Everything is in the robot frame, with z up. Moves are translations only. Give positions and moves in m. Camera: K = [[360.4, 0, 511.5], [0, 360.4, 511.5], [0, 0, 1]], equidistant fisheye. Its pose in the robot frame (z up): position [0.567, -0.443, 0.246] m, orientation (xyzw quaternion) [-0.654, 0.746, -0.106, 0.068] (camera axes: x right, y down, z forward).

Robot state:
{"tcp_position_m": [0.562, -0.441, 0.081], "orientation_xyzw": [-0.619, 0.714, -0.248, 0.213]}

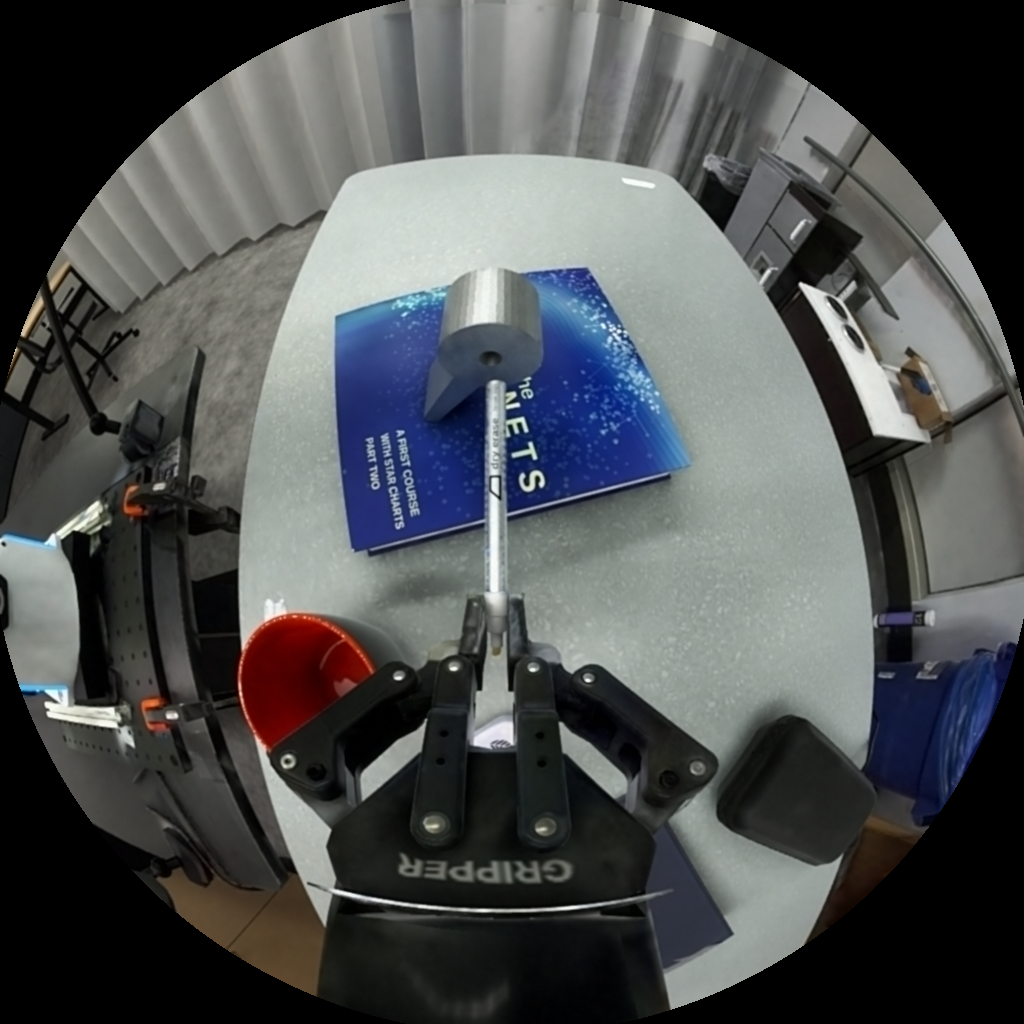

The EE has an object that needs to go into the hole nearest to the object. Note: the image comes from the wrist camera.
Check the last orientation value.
[-0.619, 0.714, -0.248, 0.213]

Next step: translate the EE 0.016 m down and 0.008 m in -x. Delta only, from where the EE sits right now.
[-0.008, 0.000, -0.016]

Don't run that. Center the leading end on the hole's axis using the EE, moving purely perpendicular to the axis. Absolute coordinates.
[0.562, -0.438, 0.084]
